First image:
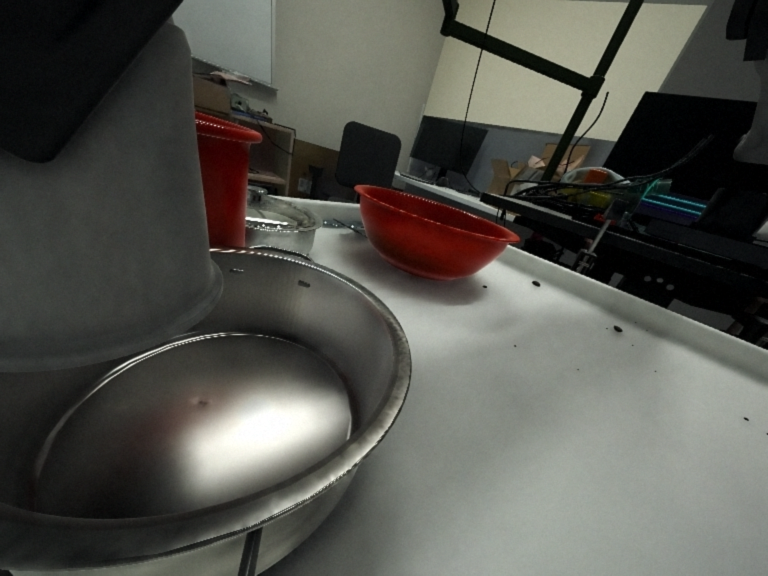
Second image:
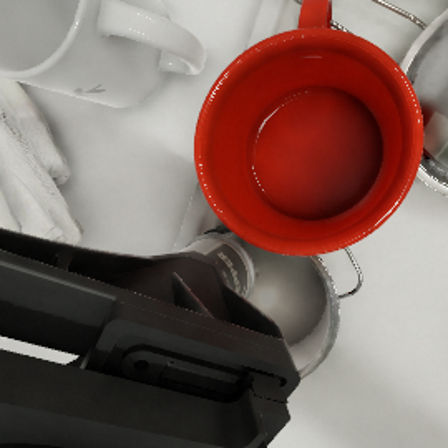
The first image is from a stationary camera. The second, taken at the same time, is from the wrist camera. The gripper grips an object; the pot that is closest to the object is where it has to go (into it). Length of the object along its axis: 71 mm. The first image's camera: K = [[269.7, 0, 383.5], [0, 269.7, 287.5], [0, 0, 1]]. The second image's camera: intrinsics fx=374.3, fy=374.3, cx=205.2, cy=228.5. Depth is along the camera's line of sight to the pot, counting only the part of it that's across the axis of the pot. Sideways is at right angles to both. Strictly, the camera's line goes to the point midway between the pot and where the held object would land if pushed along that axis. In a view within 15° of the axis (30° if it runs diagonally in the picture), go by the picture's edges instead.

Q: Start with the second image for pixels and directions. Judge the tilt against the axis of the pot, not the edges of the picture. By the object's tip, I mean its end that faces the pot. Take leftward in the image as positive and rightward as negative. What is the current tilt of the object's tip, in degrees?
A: -5.1°
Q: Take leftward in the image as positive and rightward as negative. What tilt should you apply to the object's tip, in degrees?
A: 5.1°
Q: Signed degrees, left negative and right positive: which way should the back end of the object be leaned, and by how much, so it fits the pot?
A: +5.1°
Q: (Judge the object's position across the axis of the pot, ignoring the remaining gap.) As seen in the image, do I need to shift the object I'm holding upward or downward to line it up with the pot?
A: downward
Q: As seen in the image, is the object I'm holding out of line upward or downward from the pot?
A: upward
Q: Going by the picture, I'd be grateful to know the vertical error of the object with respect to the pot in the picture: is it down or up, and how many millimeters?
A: Up, 20.1 mm
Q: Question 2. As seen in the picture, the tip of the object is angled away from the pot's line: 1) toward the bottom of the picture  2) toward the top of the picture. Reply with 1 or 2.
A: 2
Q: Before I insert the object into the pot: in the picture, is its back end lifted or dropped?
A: Dropped
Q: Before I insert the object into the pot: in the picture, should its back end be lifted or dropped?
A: Lifted
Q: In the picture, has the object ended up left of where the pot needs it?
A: Yes
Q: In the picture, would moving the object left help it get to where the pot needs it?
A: No
